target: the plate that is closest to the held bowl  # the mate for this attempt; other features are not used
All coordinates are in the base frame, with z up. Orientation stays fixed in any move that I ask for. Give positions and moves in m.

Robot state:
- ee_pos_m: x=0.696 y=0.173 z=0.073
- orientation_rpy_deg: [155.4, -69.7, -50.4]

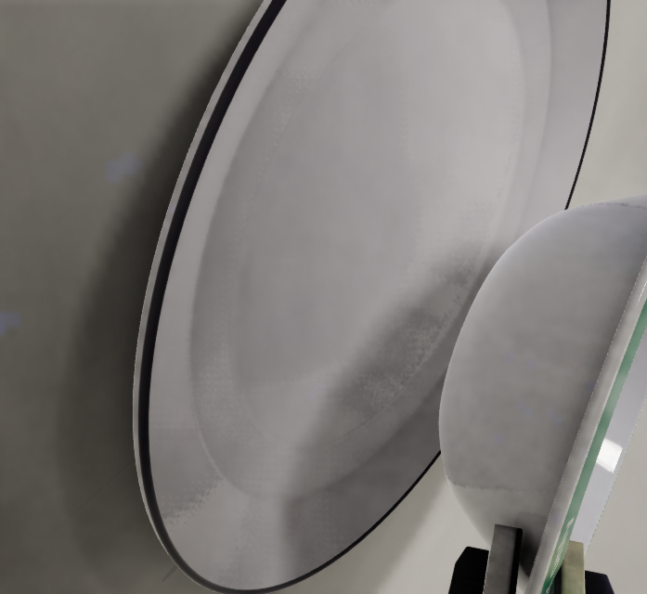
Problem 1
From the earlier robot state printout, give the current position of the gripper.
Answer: x=0.696 y=0.173 z=0.073
